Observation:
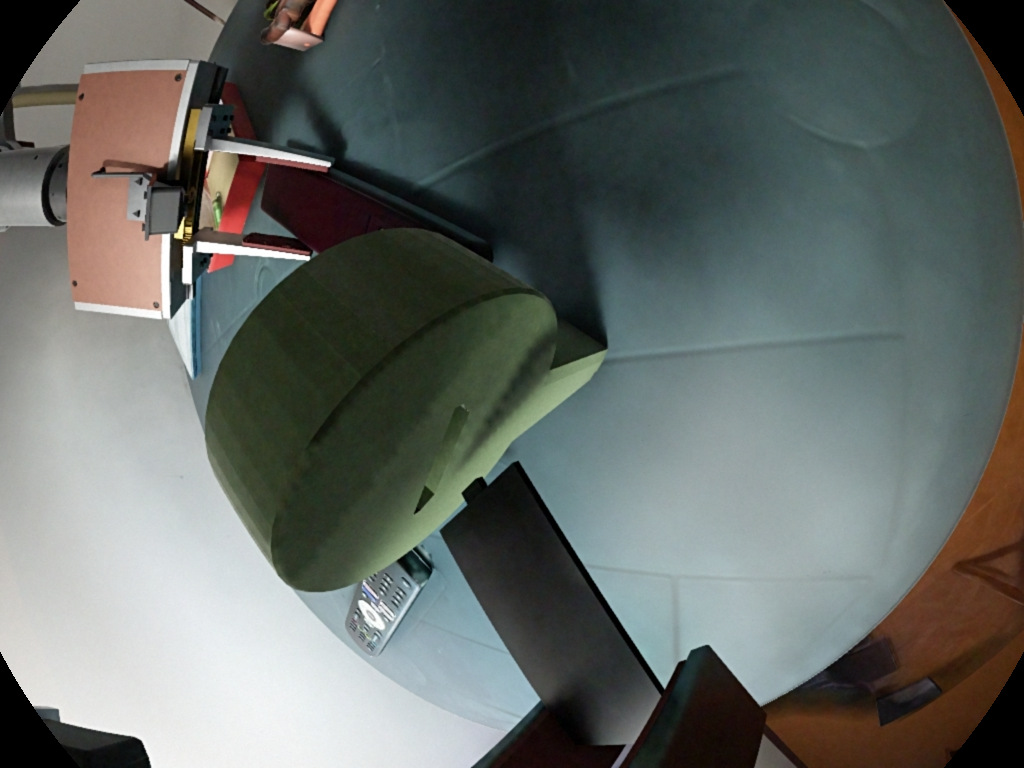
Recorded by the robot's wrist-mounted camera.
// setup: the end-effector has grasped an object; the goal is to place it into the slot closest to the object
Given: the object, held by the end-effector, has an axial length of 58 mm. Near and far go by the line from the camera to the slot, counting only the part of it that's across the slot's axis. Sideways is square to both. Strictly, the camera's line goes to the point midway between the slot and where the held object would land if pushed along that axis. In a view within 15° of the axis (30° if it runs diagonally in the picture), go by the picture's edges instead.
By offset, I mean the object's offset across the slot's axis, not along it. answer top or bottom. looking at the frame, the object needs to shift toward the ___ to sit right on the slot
bottom
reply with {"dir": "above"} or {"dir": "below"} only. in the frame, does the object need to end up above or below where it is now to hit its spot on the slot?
{"dir": "below"}
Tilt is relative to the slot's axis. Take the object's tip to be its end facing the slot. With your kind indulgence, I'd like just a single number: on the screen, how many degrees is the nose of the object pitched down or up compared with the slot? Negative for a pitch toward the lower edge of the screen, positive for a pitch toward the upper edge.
+19°
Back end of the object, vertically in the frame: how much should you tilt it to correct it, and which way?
19°, up
